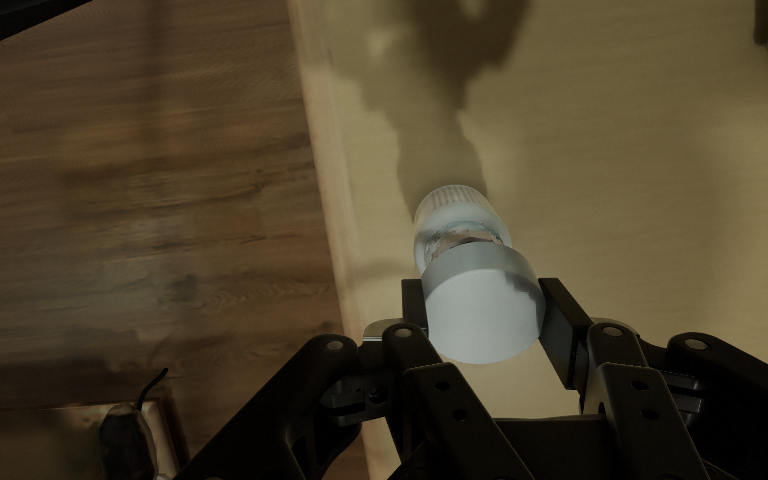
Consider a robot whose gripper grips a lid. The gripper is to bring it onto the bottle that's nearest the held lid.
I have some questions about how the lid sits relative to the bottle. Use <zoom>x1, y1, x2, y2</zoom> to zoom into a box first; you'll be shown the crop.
<zoom>390, 160, 620, 390</zoom>
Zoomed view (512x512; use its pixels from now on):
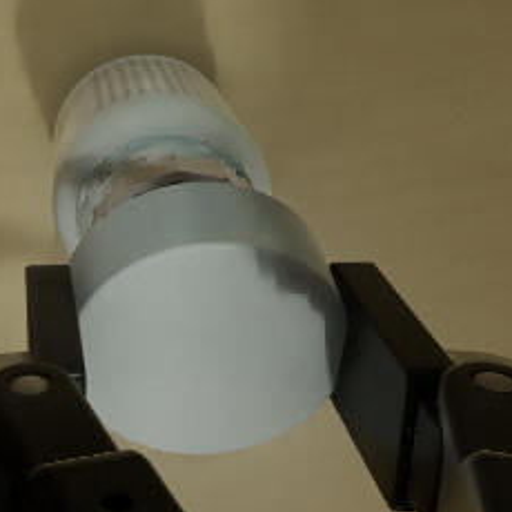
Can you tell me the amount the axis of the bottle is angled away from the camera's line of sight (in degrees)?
23°
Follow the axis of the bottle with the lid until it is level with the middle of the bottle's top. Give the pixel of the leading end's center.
x=173, y=230
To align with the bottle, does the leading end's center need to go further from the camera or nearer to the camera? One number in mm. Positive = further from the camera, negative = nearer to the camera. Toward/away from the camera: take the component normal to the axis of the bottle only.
6.9
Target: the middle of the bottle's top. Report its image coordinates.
x=183, y=261
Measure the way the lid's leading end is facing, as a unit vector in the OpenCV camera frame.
[0.04, -0.53, 0.85]
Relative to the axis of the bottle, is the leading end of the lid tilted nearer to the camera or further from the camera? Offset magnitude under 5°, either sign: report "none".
Nearer
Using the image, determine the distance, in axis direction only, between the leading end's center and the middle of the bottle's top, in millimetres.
29.6 mm
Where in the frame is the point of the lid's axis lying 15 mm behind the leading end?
x=205, y=350
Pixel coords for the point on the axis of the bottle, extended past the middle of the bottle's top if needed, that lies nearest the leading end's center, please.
x=204, y=326
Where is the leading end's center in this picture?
x=192, y=290
